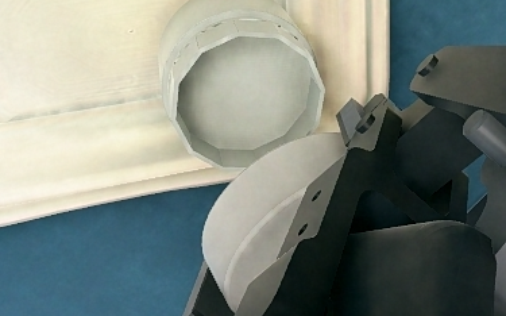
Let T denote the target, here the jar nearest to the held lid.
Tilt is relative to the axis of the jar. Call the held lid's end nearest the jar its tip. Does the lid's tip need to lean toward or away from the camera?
It needs to lean away from the camera.
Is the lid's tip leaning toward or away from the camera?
It's leaning toward the camera.
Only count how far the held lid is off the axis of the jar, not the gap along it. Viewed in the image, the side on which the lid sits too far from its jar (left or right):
Right
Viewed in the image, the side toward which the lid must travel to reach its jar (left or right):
Left
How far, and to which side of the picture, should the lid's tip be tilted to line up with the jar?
11.1° to the right
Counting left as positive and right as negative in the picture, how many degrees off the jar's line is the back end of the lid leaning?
-11.1°
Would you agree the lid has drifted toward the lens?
No
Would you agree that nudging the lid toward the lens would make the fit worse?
No
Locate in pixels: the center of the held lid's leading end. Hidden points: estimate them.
(292, 208)
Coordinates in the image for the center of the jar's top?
(249, 105)
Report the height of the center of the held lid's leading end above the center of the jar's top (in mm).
29.5 mm
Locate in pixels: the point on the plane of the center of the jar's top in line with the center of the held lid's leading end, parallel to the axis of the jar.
(271, 155)
